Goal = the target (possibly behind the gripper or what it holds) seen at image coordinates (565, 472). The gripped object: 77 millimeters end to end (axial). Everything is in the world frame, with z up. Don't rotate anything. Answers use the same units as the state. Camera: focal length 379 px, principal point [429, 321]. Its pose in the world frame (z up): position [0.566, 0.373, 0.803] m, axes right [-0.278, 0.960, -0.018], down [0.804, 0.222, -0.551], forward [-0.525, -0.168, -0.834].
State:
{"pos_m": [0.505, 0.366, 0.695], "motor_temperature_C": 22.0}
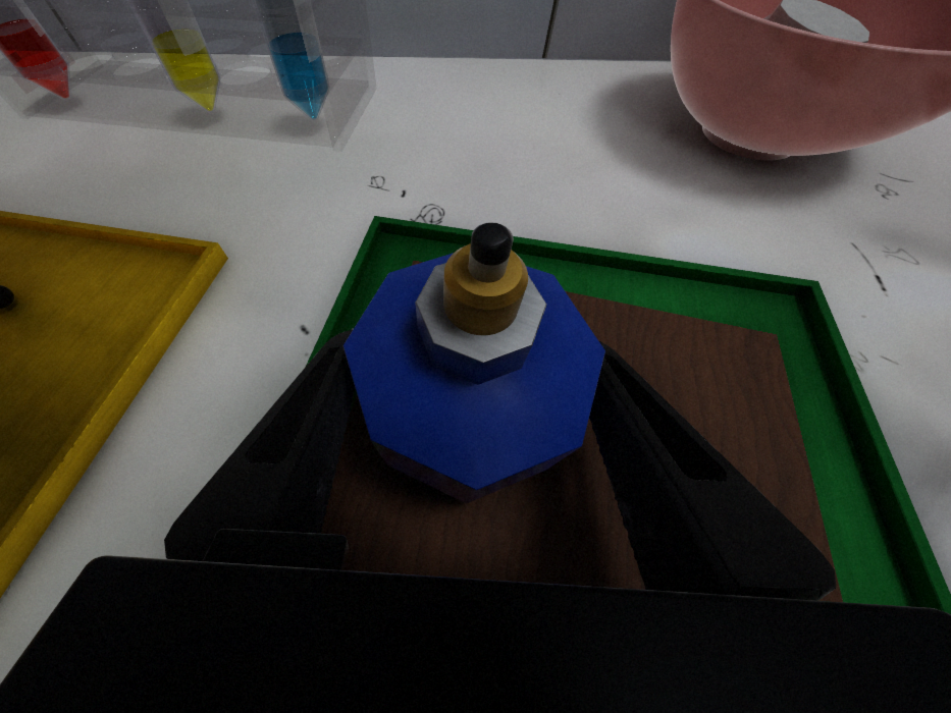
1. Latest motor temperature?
22.0 C

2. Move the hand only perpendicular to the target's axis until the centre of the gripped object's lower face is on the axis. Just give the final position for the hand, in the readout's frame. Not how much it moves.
[0.520, 0.403, 0.695]
